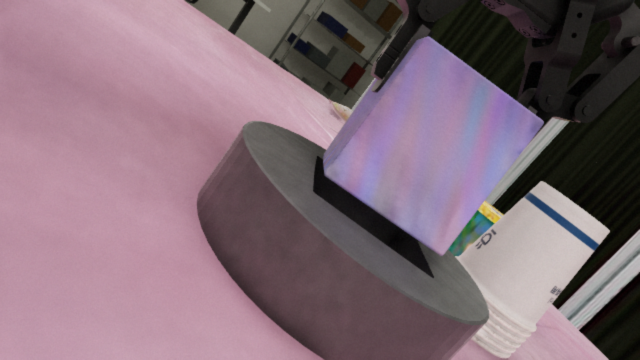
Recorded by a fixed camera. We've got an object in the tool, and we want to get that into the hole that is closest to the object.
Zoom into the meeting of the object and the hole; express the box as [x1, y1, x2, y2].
[240, 10, 540, 310]
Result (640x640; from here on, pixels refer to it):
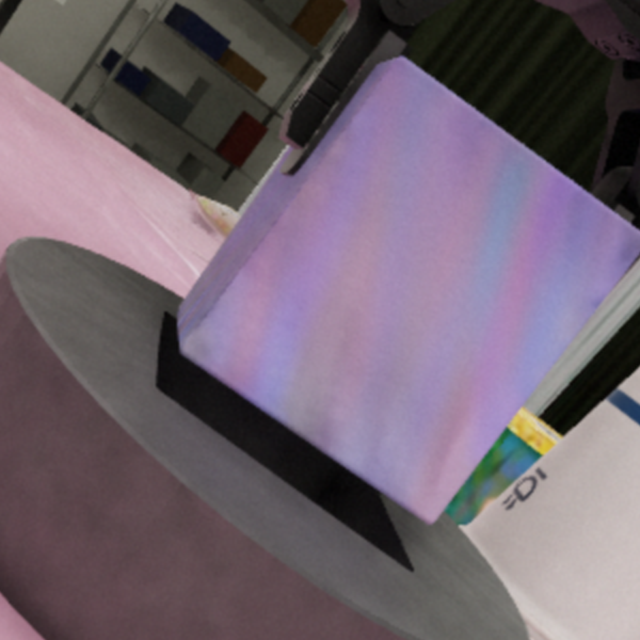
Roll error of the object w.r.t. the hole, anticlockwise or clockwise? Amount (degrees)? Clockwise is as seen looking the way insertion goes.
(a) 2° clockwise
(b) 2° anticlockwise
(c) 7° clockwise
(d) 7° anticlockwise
a
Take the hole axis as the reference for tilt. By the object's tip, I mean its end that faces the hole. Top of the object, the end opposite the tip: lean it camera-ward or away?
Camera-ward
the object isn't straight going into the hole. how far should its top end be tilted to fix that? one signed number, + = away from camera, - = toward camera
-4°
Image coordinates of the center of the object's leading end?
(287, 404)
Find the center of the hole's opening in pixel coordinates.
(274, 426)
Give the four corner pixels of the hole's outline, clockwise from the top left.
(164, 310), (365, 455), (415, 574), (147, 384)
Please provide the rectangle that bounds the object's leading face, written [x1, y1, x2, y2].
[170, 309, 432, 528]
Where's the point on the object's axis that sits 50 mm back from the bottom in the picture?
(408, 238)
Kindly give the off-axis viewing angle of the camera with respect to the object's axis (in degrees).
83°
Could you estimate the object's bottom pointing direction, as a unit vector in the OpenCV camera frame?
[-0.57, 0.81, 0.15]
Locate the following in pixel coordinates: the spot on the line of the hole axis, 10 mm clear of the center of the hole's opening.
(299, 395)
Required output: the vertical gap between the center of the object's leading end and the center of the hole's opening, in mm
6.4 mm
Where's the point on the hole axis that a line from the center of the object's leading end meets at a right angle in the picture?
(290, 406)
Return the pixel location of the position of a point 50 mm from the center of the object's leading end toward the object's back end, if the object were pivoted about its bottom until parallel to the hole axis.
(417, 244)
